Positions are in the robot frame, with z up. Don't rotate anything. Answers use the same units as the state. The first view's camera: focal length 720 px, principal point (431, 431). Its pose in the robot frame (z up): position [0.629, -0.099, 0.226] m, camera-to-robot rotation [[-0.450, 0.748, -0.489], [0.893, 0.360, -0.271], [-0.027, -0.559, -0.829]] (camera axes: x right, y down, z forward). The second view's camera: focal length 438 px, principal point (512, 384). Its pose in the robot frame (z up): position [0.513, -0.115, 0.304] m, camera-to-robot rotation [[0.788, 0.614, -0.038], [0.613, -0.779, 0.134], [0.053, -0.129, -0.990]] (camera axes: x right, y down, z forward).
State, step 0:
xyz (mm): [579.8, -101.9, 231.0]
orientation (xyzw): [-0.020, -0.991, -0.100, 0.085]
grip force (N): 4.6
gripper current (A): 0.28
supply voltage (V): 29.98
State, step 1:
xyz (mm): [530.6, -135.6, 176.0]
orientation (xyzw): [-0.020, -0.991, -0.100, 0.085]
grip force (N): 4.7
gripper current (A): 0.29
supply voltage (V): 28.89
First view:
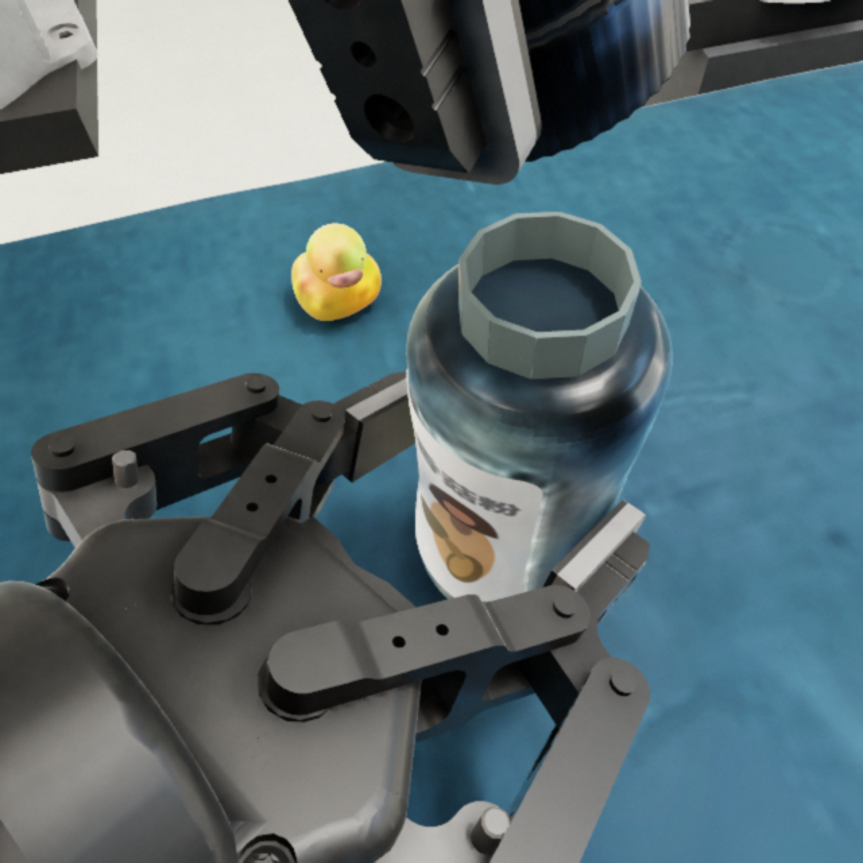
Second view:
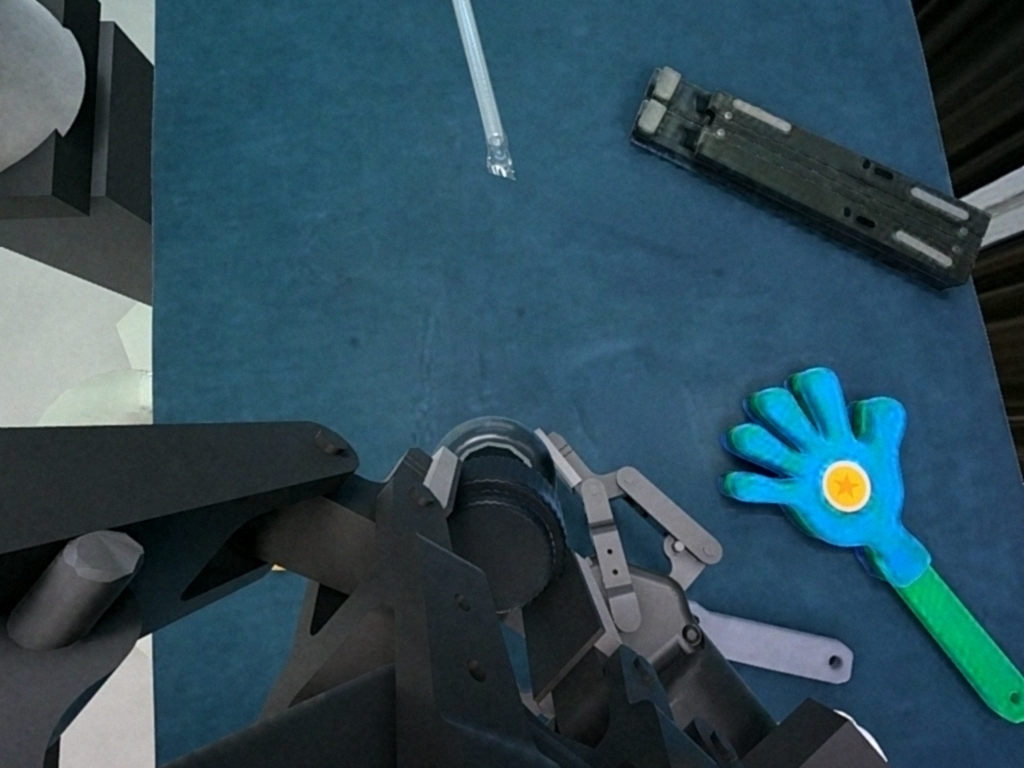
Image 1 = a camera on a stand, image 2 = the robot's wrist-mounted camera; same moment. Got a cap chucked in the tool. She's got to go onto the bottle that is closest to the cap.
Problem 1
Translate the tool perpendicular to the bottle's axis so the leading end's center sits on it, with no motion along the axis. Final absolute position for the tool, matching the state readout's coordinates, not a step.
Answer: [527.3, -131.4, 176.0]
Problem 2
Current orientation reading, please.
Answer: [-0.020, -0.991, -0.100, 0.085]
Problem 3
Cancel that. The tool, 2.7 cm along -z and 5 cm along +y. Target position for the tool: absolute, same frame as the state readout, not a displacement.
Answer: [530.6, -85.6, 149.0]
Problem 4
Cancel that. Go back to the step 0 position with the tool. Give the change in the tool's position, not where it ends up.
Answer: [49.2, 33.7, 55.0]
